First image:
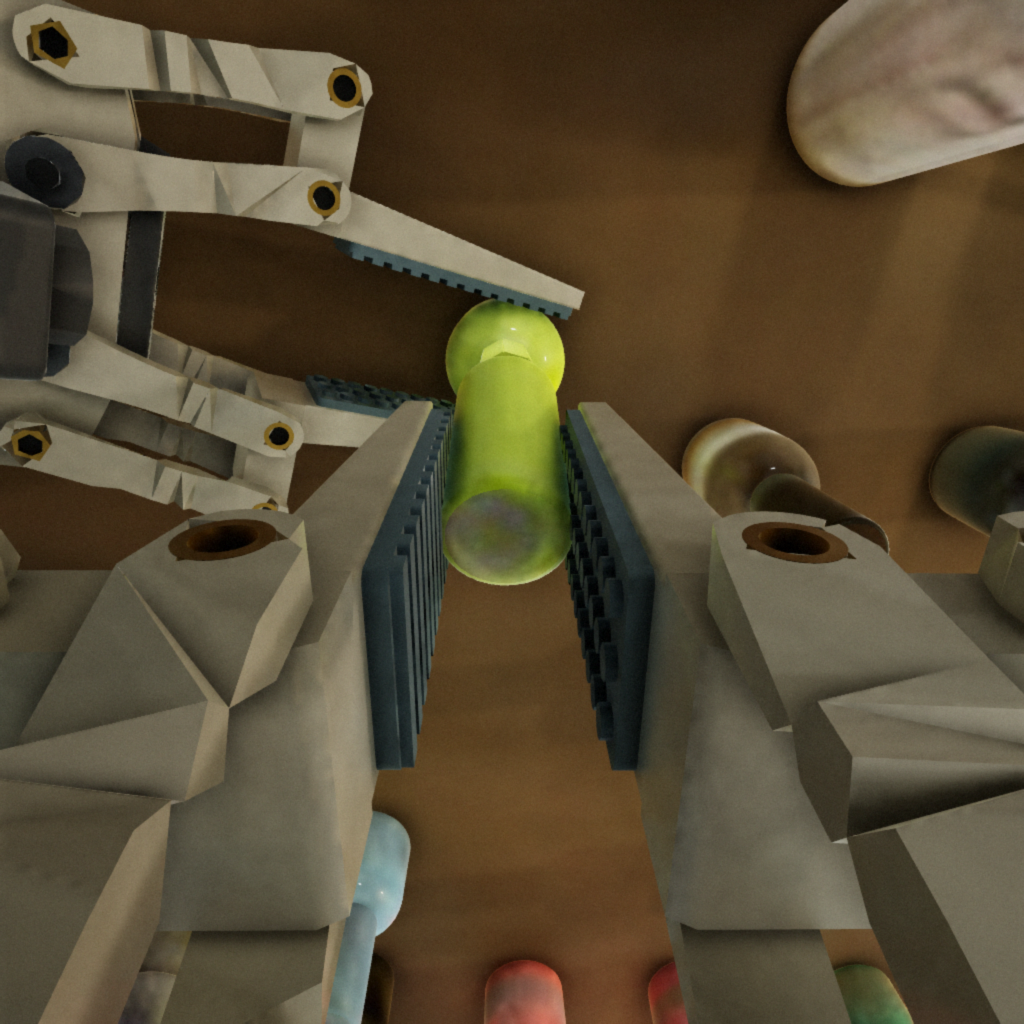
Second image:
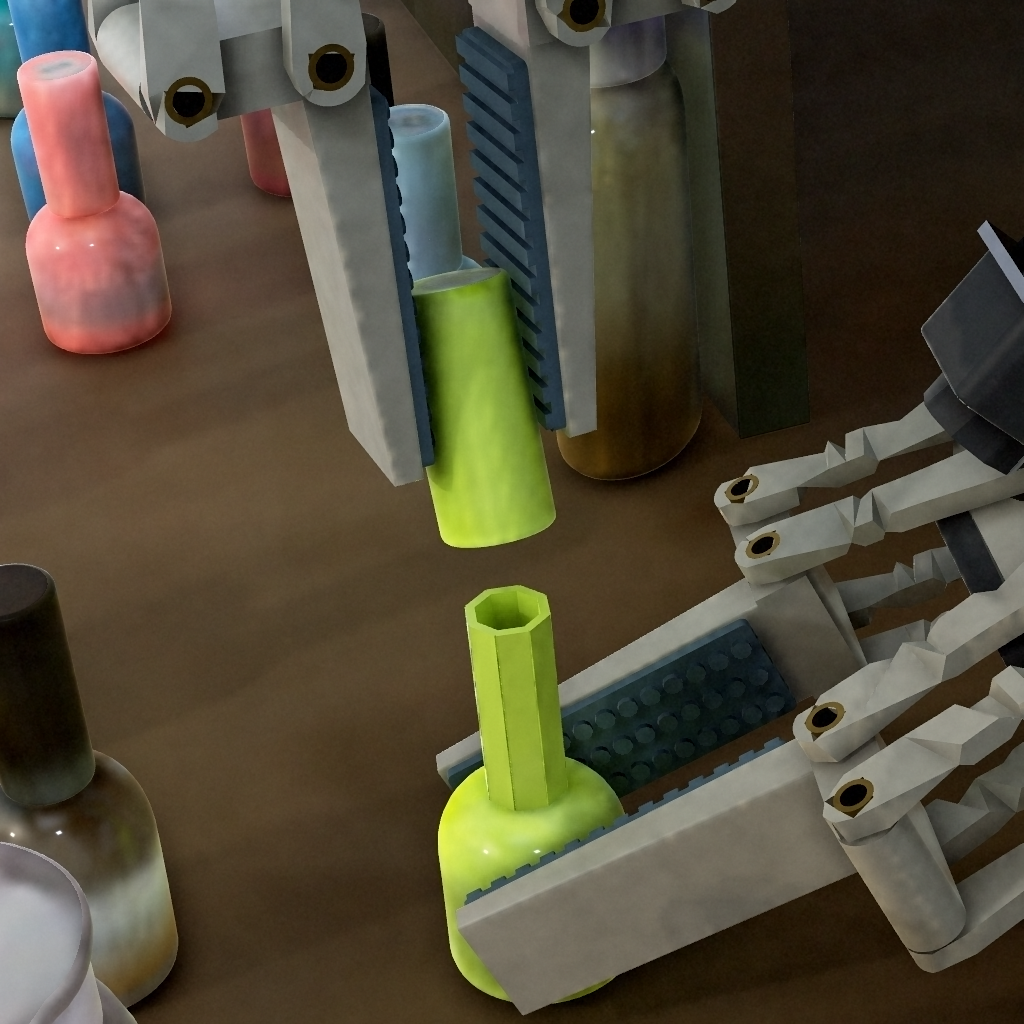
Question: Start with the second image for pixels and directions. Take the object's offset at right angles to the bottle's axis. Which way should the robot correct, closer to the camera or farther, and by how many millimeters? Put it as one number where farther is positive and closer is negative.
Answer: -0.6 mm

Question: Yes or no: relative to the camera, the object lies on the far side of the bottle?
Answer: Yes

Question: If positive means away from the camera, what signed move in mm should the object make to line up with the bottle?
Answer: -0.6 mm

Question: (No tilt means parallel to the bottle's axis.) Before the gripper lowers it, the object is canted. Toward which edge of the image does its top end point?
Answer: Left

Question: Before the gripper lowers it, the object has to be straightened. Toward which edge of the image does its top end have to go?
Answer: Right

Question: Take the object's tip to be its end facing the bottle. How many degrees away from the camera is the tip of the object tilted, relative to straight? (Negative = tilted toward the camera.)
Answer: -19°
